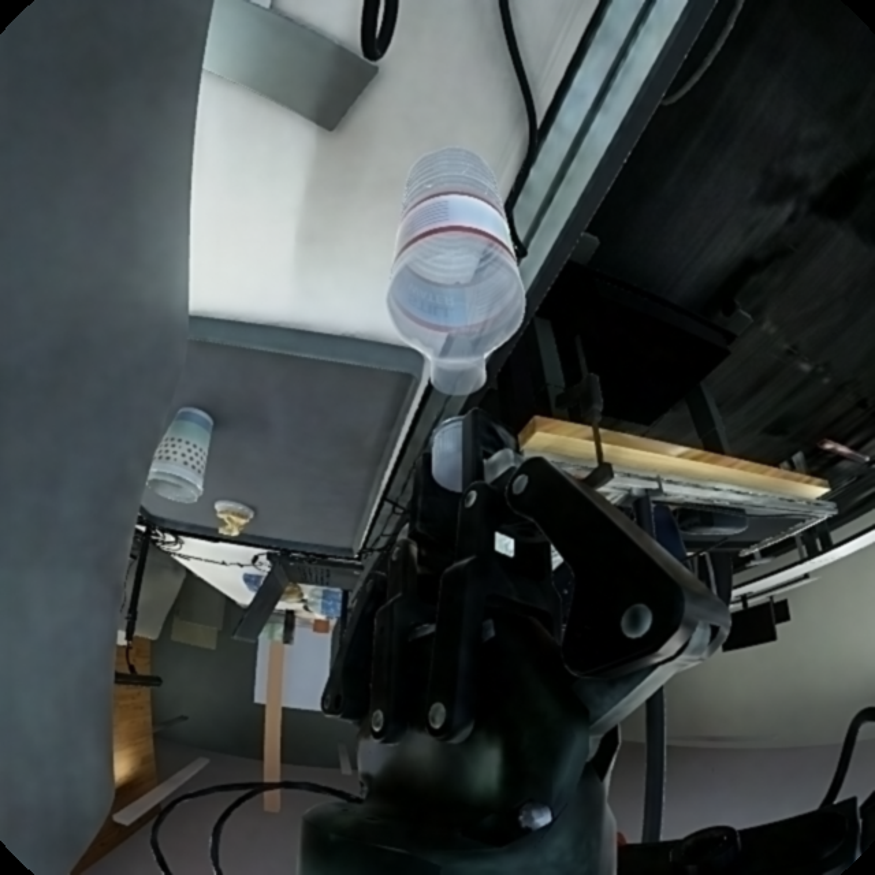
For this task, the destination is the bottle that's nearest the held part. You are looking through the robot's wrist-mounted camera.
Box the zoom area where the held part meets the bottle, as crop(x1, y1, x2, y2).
crop(360, 270, 590, 500)
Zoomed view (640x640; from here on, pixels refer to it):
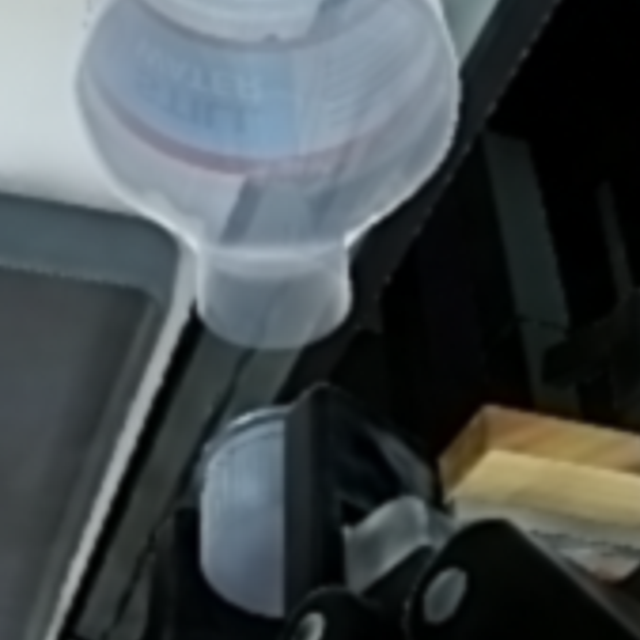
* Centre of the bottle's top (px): (271, 241)
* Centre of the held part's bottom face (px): (292, 474)
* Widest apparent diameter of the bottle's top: 155 px
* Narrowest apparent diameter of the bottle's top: 104 px
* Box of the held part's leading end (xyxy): [195, 403, 388, 537]
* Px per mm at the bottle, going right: 6.6
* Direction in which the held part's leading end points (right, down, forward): [0.01, -0.71, 0.70]
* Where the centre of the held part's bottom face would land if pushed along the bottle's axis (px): (285, 288)
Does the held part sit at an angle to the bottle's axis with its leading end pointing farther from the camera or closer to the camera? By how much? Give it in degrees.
Farther, 13°
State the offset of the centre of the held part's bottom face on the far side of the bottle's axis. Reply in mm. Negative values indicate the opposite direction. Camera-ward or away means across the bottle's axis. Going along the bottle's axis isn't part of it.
11.1
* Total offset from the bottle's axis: 11.3 mm
